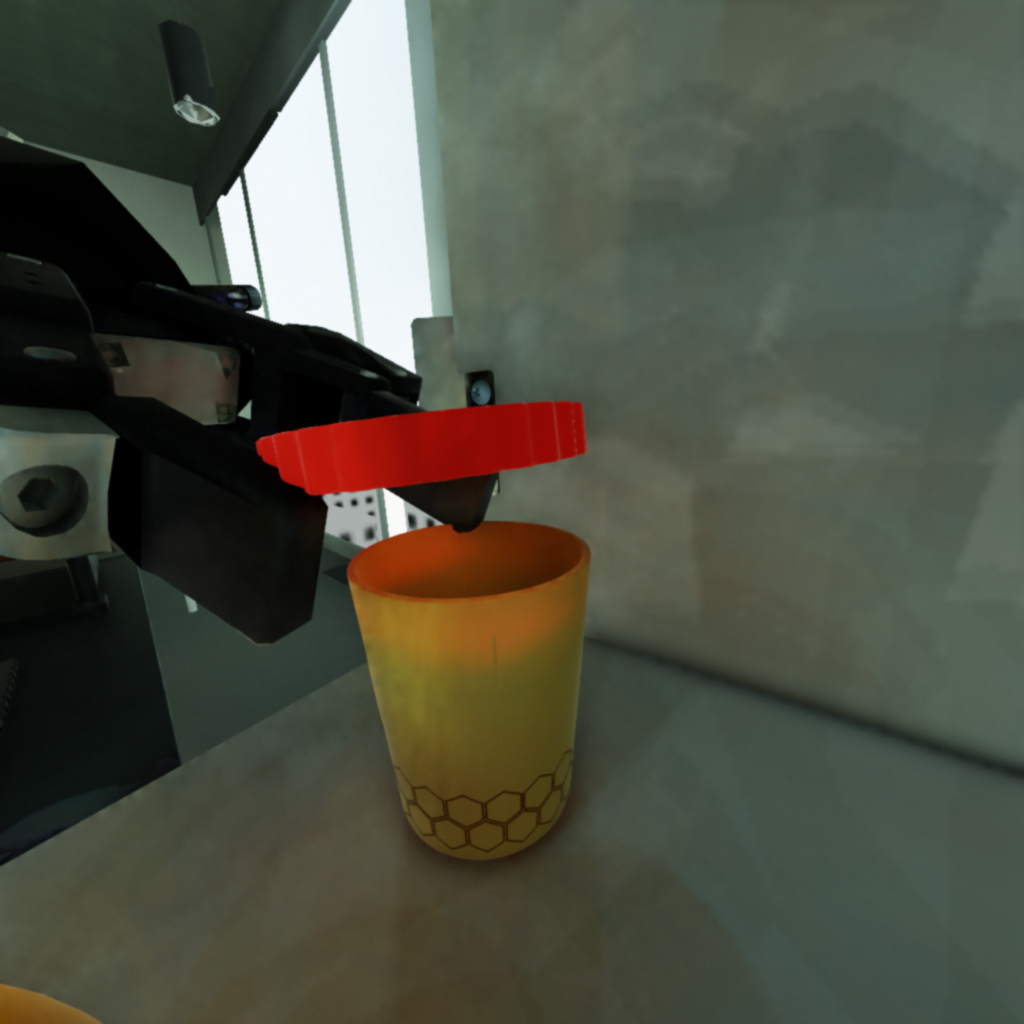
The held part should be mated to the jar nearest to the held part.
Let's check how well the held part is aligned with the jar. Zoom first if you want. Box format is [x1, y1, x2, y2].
[140, 220, 770, 850]
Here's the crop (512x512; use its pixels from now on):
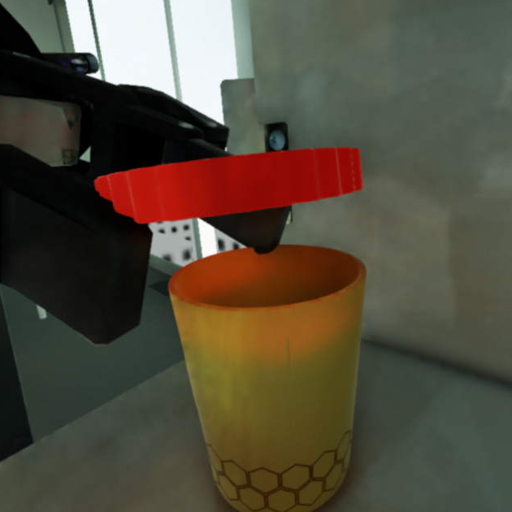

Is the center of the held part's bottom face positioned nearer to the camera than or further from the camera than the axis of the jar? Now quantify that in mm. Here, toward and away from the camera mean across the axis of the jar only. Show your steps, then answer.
Lower end at [241, 202], jar at [269, 268]
Gap along the axis ≈ 16.6 mm
Pushed straight on, it lands at [247, 278]
Its miss has a component of 7.8 px nearer to the camera
Scale that way ≈ 1.43 px/mm
Offset = 7.8 / 1.43 = 5.5 mm
So: nearer, 5.5 mm

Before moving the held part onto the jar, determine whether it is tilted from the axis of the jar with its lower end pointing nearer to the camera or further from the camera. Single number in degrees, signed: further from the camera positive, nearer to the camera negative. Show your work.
If it were straight, the held part would be seen about 83° from end-on
It's seen about 87° from end-on
Its top leans 87 - 83 = 4° further from the camera, so its lower end points nearer to the camera
So: -4
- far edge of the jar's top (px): [265, 244]
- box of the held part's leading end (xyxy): [104, 187, 363, 225]
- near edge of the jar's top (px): [276, 309]
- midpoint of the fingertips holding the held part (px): [238, 251]
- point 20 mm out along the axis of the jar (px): [263, 182]
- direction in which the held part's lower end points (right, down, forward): [0.12, 0.98, 0.18]
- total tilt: 5°
